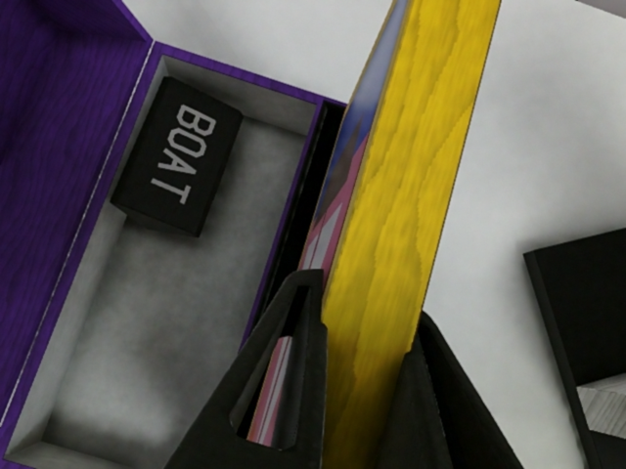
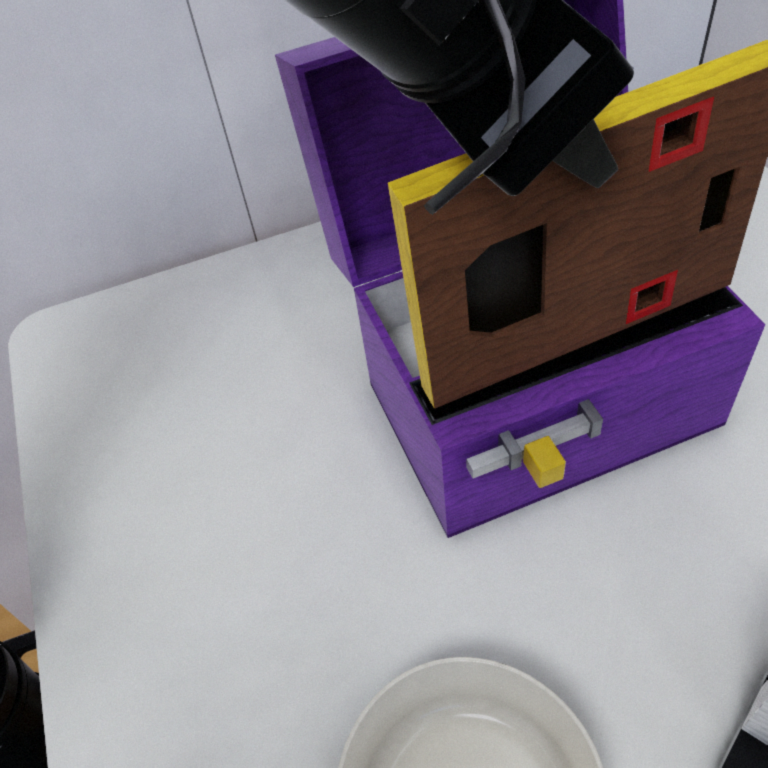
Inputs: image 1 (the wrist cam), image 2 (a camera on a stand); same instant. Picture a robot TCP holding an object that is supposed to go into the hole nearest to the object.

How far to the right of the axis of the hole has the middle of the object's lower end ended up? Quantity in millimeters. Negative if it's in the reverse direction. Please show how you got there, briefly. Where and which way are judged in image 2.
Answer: Leading end at (578, 334), hole at (577, 343)
Gap along the axis ≈ 12.5 mm
Pushed straight in, it lands at (576, 350)
Its miss has a component of 0.2 px left
Scale that way ≈ 1.95 px/mm
Offset = 0.2 / 1.95 = 0.1 mm
Answer: -0.1

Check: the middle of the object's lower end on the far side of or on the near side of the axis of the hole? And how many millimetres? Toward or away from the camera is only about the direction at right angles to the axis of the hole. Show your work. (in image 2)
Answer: Leading end at (578, 334), hole at (577, 343)
Gap along the axis ≈ 12.5 mm
Pushed straight in, it lands at (576, 350)
Its miss has a component of 7.7 px to the near side
Scale that way ≈ 1.43 px/mm
Offset = 7.7 / 1.43 = 5.4 mm
Answer: 5.4 mm to the near side

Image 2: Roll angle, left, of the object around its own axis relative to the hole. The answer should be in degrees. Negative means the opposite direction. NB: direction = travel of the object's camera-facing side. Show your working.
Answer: Across its leading end, its midline runs from (427, 397) to (721, 275)
Matched to the hole, that would run from (427, 396) to (722, 276)
So it's rolled about 1° right
Answer: -1

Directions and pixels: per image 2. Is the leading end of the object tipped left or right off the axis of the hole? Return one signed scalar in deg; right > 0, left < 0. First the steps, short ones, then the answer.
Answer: Leading end at (578, 334)
50 mm back along its center line: (584, 265)
If it were straight, that would be at (588, 263)
The difference has a component of 3.8 px left
At about 2.21 px/mm, that's 3.8 / 2.21 = 1.7 mm
Its tail end leans asin(1.7 / 50) = 2° that way, so its leading end points right
Answer: +2

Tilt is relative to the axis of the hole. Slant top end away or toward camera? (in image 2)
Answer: away

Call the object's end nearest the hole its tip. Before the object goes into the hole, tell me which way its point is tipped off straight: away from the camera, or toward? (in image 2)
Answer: Away
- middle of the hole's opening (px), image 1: (295, 303)
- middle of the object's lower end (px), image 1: (305, 312)
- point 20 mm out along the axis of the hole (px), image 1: (299, 300)
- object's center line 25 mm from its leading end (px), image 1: (312, 311)
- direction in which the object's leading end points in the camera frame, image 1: [-0.10, 0.14, 0.98]
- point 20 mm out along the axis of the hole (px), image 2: (581, 317)
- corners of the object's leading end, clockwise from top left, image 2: (421, 386), (712, 265), (731, 284), (434, 409)
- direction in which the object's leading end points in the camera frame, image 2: [0.14, 0.60, 0.79]
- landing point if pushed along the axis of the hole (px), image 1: (302, 314)

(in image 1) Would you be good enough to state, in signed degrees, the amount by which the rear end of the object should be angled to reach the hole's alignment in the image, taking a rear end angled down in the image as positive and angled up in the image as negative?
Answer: -3°
